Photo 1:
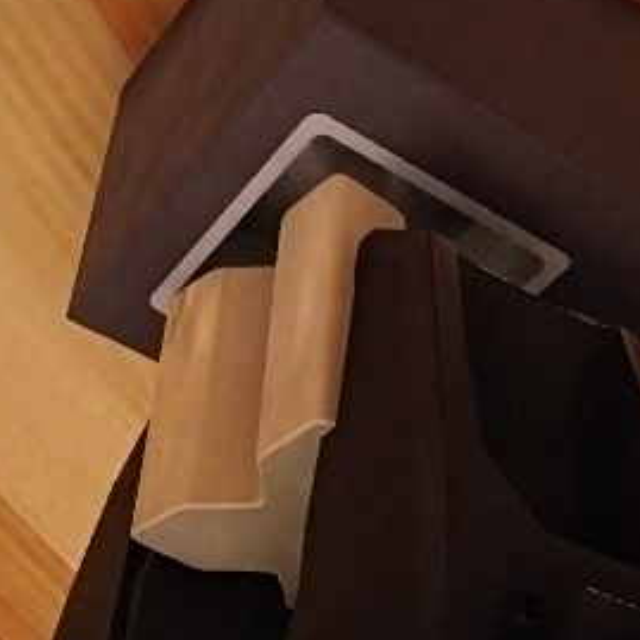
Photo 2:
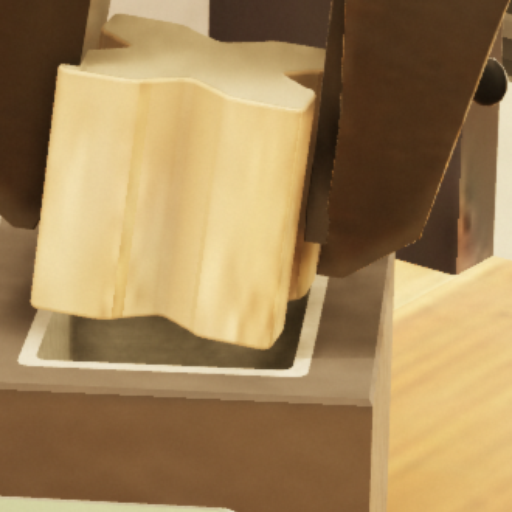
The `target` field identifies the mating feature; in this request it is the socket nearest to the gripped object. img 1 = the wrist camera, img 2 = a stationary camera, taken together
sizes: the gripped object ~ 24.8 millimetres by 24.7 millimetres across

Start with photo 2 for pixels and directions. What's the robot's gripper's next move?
Tilt the gripped object's rear end 6 degrees left and 2 degrees towards the camera, pivoting on its leading end. Turn it 6 degrees counterclockwise, as seen from its rear end. Then push it straight in.
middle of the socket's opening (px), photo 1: (354, 283)
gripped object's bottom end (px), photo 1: (351, 301)
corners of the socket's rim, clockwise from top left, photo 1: (319, 129), (551, 263), (383, 411), (165, 302)
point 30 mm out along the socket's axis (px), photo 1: (345, 551)
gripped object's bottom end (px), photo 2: (176, 293)
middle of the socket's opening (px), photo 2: (178, 317)
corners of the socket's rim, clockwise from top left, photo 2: (70, 267), (312, 278), (294, 371), (34, 359)
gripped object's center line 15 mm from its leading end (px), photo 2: (194, 152)
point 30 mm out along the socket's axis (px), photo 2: (181, 35)
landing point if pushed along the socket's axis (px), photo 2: (176, 319)
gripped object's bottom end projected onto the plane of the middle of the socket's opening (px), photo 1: (351, 280)
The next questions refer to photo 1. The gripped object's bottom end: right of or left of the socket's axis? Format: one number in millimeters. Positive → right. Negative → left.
-0.2
